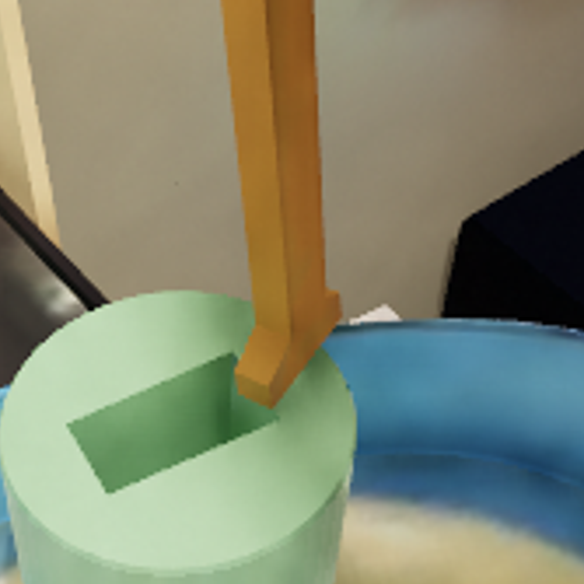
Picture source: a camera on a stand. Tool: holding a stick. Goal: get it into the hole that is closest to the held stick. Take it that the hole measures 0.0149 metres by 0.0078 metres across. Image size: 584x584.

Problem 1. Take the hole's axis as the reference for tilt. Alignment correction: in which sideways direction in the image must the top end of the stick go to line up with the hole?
Right

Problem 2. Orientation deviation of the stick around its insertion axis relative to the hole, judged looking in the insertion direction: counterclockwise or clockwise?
counterclockwise

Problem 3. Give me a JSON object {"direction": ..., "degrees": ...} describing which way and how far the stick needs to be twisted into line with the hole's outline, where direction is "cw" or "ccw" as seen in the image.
{"direction": "cw", "degrees": 29.0}

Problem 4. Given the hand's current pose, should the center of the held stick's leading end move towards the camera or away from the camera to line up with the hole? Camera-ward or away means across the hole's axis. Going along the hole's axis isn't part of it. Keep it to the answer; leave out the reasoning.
towards

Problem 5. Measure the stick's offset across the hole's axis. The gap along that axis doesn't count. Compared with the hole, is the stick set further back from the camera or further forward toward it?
Further back

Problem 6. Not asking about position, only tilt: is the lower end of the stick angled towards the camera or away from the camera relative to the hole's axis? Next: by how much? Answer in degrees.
1.1° away

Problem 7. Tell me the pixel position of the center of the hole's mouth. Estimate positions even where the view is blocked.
x=171, y=422

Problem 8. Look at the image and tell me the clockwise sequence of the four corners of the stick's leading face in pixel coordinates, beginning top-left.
x=307, y=304, x=342, y=317, x=272, y=410, x=237, y=396

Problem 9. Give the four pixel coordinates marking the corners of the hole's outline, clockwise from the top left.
x=63, y=424, x=232, y=351, x=282, y=418, x=107, y=495

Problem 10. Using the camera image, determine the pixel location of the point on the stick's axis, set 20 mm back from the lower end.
x=275, y=175

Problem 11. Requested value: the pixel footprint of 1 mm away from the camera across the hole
10.2

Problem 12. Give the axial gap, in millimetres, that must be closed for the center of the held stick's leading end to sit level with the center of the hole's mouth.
2.6 mm

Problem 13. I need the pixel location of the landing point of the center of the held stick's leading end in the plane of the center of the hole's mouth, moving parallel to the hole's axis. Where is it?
x=288, y=376

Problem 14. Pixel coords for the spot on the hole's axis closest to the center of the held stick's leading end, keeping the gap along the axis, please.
x=170, y=402

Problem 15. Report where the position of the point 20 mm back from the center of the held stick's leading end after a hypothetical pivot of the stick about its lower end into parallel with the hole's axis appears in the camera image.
x=306, y=169
